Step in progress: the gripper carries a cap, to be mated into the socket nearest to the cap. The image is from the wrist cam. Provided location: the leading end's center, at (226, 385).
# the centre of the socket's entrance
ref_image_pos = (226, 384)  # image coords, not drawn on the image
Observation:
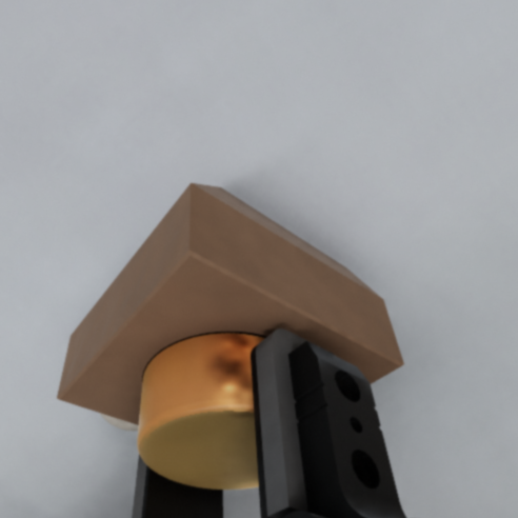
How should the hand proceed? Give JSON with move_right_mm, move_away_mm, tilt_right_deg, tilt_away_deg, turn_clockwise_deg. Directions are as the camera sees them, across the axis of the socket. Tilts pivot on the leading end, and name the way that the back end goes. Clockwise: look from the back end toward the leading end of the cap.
{"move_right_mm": 0.0, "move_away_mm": 0.3, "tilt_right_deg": 1, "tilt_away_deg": 1, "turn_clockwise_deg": 0}
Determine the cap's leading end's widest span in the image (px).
167 px
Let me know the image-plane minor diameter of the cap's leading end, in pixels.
94 px
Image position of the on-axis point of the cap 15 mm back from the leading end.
(227, 441)
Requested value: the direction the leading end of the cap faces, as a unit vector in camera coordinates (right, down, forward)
[0.02, -0.76, 0.65]
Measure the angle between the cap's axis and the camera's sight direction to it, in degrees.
56°
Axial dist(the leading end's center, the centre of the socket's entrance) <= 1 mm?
Yes
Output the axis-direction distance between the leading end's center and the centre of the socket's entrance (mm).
0.5 mm
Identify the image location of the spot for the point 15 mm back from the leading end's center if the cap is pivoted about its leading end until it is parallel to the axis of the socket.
(228, 441)
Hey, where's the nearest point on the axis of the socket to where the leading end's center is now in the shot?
(226, 386)
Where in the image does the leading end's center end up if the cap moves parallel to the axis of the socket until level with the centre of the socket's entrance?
(226, 383)
